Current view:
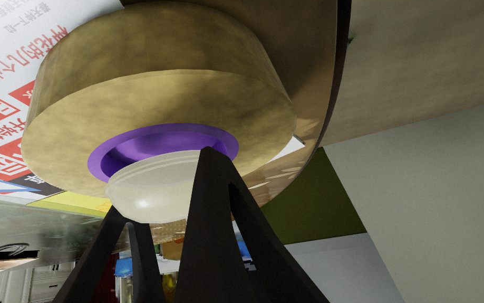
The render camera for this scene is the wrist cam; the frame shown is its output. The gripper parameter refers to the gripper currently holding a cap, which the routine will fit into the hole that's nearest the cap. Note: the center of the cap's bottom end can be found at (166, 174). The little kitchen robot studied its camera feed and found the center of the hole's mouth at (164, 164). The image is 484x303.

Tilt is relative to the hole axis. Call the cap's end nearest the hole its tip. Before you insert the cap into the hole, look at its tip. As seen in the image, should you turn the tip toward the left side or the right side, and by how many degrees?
The right side, 5 degrees
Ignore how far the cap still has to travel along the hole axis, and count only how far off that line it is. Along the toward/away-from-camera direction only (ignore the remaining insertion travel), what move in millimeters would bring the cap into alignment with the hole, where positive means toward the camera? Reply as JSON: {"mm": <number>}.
{"mm": -4.8}
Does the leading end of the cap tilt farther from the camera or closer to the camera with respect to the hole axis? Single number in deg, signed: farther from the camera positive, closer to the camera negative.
-4
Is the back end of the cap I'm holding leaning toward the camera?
No.
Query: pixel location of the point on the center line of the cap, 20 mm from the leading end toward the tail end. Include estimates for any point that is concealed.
(175, 217)
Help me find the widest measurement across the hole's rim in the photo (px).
127 px
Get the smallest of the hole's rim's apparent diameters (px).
51 px
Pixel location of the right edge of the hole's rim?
(225, 156)
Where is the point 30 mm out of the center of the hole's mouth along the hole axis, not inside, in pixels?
(172, 226)
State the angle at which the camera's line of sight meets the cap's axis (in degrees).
74°
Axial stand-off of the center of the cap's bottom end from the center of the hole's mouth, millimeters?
7.4 mm
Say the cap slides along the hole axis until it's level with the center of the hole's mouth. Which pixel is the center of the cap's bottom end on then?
(164, 160)
